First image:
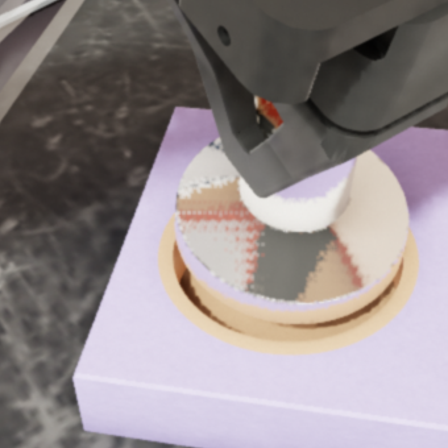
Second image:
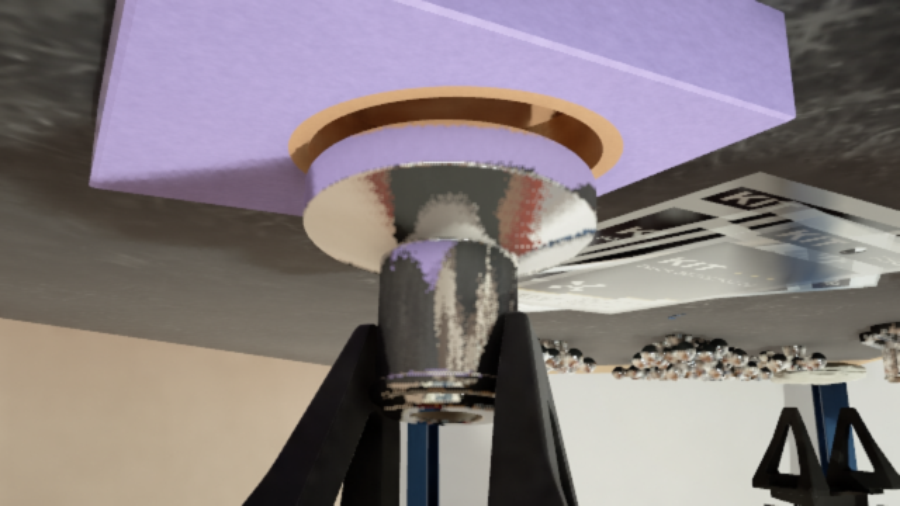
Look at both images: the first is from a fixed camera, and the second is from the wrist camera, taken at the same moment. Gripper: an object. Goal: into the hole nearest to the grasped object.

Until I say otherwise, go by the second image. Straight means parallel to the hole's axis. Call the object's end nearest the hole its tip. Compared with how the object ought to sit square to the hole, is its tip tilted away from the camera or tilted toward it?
Away from the camera
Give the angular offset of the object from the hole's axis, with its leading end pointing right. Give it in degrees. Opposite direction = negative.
+1
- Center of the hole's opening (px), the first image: [287, 250]
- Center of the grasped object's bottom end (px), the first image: [289, 225]
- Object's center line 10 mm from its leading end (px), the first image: [292, 199]
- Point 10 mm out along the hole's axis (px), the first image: [287, 221]
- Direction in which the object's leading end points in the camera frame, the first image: [-0.03, 0.69, 0.73]
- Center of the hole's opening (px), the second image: [455, 159]
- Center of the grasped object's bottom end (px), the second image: [450, 197]
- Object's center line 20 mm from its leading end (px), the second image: [448, 293]
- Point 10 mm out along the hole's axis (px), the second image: [455, 208]
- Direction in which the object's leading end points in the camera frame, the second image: [0.02, -0.93, 0.38]
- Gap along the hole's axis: 7.4 mm
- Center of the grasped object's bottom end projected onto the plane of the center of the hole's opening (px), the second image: [450, 162]
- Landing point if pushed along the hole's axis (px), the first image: [289, 246]
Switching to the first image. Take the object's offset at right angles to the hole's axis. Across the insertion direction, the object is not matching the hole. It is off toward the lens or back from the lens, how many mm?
Back from the lens, 1.5 mm.
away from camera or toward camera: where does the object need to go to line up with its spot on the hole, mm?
toward camera, 1.5 mm
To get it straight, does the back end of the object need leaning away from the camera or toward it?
Away from the camera
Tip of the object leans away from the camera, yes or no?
Yes
